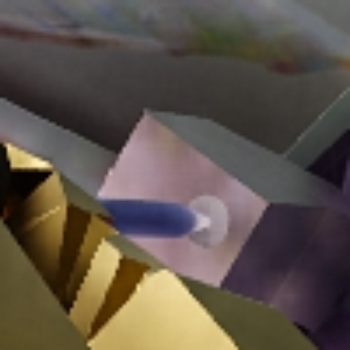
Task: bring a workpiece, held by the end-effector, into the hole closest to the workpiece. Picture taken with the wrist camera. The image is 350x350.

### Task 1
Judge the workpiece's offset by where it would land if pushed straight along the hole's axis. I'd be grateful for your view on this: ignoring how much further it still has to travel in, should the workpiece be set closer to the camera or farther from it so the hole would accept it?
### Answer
farther
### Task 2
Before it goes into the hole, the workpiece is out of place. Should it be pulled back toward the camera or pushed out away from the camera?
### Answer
Pushed out
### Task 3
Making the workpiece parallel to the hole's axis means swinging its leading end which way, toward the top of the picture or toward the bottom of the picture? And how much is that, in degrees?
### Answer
0 deg
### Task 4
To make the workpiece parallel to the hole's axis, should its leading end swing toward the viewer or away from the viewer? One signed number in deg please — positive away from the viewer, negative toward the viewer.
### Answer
-4
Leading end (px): (207, 221)
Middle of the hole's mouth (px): (206, 221)
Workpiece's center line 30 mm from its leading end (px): (135, 218)
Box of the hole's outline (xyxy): [183, 195, 228, 246]
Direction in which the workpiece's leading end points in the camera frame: [0.53, 0.06, 0.85]
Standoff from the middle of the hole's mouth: 2.1 mm
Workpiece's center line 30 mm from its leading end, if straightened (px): (124, 219)
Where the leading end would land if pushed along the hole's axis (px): (212, 222)
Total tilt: 4 deg
